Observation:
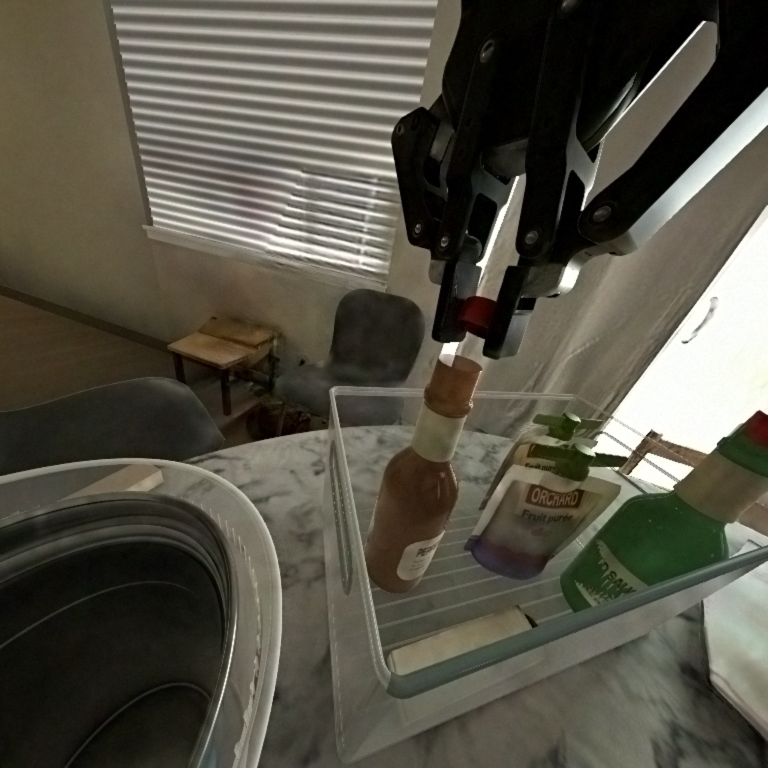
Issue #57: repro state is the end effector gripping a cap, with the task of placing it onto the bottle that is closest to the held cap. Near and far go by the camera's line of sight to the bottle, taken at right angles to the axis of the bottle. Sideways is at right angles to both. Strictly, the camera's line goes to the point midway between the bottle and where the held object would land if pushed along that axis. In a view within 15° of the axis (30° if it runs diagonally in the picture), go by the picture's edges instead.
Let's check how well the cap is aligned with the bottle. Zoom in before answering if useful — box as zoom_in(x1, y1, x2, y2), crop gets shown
zoom_in(420, 280, 540, 400)
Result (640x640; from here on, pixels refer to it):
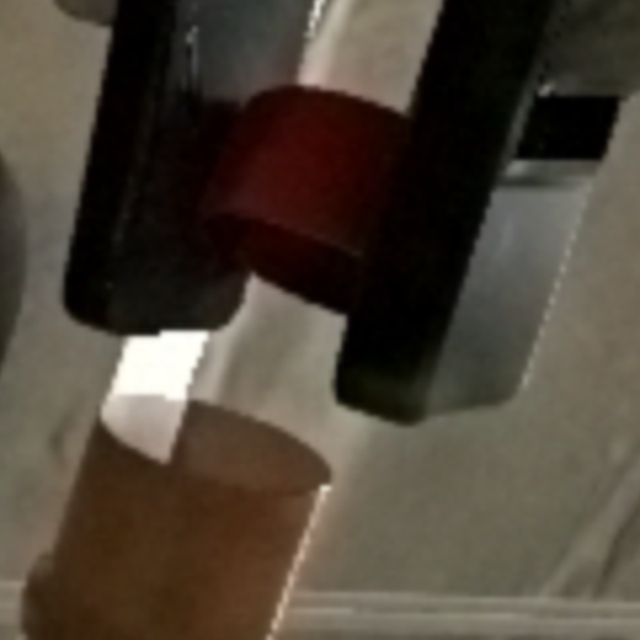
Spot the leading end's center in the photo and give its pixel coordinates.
(317, 274)
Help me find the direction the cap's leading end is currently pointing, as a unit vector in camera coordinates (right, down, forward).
[-0.44, 0.89, 0.09]
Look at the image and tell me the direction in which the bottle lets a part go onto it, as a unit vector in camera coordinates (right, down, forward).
[-0.19, 0.87, 0.46]
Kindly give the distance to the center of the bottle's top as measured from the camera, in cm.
13.5 cm
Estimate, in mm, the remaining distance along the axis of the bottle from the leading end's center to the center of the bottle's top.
16.1 mm
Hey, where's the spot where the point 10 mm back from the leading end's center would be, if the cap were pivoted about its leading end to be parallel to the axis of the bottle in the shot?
(357, 165)
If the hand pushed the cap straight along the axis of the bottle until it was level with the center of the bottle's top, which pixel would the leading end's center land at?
(257, 434)
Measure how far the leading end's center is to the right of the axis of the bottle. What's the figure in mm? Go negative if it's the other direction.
3.6
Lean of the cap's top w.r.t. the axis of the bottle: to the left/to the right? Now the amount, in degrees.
right, 7 degrees
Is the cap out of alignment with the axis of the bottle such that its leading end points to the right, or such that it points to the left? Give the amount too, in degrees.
left, 7 degrees
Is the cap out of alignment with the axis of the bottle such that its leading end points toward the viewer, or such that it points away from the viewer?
toward
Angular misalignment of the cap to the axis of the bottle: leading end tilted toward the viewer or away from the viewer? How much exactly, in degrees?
toward, 24 degrees
